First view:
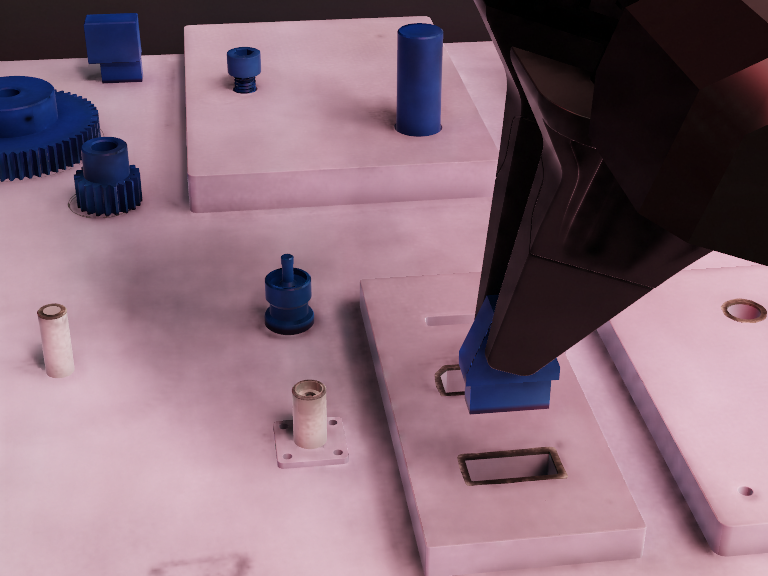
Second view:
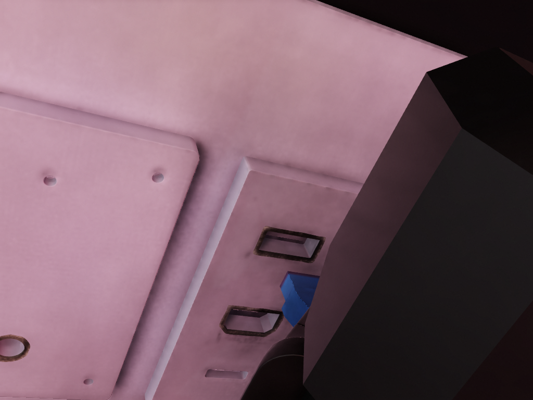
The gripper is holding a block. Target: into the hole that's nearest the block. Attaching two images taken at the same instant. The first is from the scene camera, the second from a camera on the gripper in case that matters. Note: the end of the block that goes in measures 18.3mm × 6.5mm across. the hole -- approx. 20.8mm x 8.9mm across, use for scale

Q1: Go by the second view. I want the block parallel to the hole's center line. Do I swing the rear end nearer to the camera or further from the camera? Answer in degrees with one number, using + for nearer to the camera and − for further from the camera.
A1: 0
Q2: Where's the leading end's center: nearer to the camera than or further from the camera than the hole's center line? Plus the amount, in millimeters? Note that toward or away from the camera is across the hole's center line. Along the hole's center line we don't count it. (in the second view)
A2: further, 2.0 mm
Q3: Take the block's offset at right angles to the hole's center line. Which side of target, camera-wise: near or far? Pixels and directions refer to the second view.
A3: Far.
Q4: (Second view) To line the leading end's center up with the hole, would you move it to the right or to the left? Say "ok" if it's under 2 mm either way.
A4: ok
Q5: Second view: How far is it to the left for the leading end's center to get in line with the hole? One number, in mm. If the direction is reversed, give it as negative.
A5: 0.6
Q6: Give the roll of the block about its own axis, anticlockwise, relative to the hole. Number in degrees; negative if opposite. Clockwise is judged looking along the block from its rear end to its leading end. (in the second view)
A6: -1
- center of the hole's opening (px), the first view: (511, 466)
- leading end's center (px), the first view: (506, 403)
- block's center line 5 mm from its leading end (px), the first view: (507, 385)
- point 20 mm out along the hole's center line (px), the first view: (515, 396)
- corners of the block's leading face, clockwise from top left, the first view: (464, 398), (542, 392), (549, 408), (469, 414)
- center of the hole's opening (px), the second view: (290, 245)
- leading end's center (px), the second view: (308, 282)
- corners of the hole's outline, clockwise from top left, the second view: (267, 230), (321, 240), (311, 259), (257, 251)
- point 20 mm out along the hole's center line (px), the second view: (307, 284)
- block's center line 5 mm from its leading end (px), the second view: (313, 293)
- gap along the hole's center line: 17.4 mm
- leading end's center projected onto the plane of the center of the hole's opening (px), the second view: (293, 248)
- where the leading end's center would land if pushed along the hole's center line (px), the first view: (502, 464)
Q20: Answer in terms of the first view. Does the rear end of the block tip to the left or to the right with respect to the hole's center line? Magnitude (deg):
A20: 0°
